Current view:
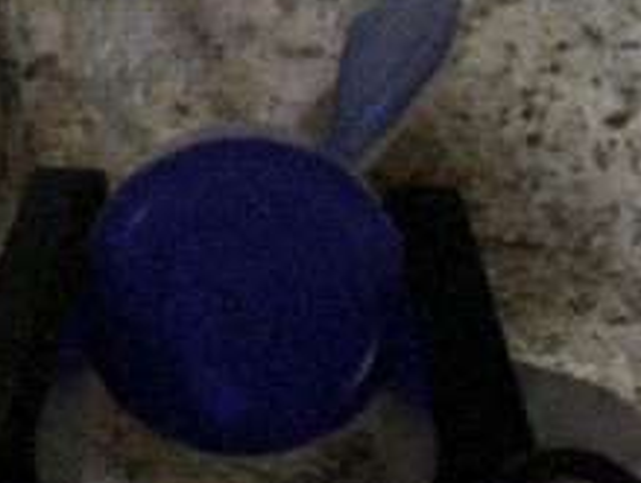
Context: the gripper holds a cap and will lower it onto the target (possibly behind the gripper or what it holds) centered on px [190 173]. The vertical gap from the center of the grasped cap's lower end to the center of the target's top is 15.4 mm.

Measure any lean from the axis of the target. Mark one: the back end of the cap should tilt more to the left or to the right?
left
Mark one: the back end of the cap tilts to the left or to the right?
right
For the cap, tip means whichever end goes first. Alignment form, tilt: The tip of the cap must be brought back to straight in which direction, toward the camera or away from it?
The tip must be brought back 26° toward the camera.
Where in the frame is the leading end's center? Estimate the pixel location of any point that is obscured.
(243, 263)
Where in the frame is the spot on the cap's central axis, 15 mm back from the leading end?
(242, 301)
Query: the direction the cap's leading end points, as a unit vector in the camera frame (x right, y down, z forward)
[0.00, -0.01, 1.00]
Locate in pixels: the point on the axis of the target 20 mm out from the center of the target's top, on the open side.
(147, 271)
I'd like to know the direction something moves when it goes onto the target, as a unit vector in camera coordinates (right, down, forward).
[0.18, -0.41, 0.90]
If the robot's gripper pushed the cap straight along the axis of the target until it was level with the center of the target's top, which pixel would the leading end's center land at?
(266, 187)
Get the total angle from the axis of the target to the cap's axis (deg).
26
